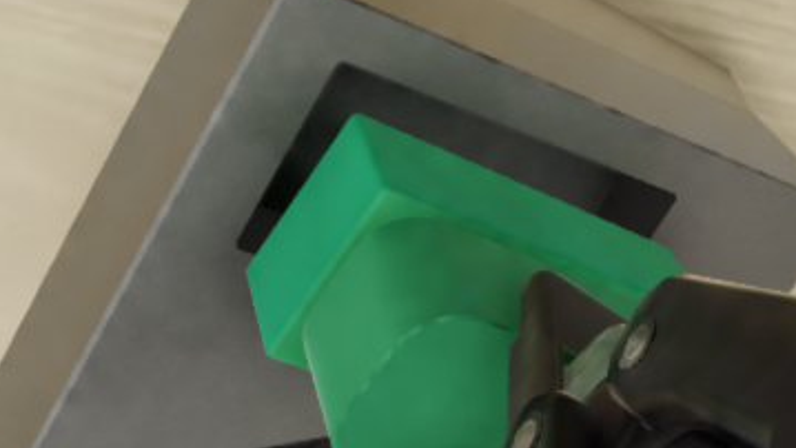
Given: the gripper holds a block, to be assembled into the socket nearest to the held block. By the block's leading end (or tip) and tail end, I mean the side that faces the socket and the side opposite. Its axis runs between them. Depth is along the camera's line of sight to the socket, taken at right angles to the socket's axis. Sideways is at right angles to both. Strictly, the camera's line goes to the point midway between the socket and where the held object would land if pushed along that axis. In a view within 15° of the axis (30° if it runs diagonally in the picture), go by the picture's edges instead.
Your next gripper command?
Tilt the block's tail end 2° right and 3° toward the camera, pivoting on its leading end. Twist it 3° counterclockwise, as seen from its tail end. Move the block 2.8 mm right. Then guide it straight in.
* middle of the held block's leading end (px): [467, 260]
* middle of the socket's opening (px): [465, 220]
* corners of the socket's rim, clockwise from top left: [339, 58], [680, 195], [571, 356], [232, 247]
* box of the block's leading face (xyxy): [242, 110, 672, 385]
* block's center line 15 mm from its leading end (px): [496, 324]
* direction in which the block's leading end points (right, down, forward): [-0.24, -0.50, 0.83]
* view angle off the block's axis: 43°
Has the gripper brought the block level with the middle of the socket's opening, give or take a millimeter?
no
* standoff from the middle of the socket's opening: 9.6 mm
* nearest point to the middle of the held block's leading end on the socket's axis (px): [483, 254]
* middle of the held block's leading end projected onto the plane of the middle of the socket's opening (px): [449, 226]
